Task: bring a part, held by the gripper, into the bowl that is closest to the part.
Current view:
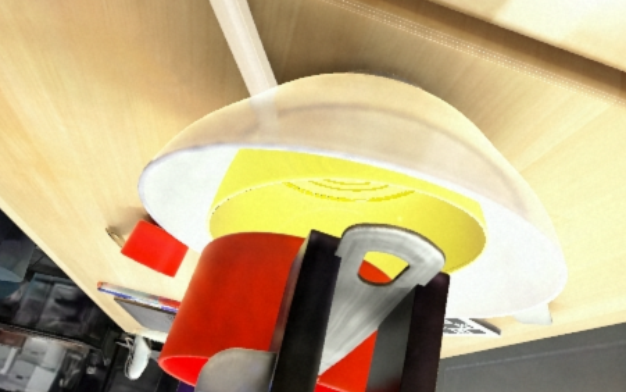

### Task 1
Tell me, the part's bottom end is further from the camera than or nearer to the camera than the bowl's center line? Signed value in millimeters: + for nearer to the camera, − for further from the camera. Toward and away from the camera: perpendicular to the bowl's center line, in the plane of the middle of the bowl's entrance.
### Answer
0
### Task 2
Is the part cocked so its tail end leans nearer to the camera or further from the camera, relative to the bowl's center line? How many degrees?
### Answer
6° nearer
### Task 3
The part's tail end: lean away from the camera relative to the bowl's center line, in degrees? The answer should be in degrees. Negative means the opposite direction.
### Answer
-6
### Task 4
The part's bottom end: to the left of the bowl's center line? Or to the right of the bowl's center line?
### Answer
left
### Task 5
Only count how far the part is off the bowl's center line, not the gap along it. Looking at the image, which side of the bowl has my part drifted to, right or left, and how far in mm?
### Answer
Left, 15 mm
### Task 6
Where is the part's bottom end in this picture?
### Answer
(303, 279)
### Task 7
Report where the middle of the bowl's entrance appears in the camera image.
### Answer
(344, 255)
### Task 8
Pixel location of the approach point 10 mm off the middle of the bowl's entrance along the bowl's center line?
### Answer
(339, 277)
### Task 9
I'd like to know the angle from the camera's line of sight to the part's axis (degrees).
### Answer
69
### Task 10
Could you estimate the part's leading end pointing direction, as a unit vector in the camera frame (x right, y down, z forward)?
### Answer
[0.22, -0.87, 0.45]
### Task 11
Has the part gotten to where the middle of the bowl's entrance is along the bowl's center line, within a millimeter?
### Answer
no
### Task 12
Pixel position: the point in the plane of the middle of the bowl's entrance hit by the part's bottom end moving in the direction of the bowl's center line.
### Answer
(311, 247)
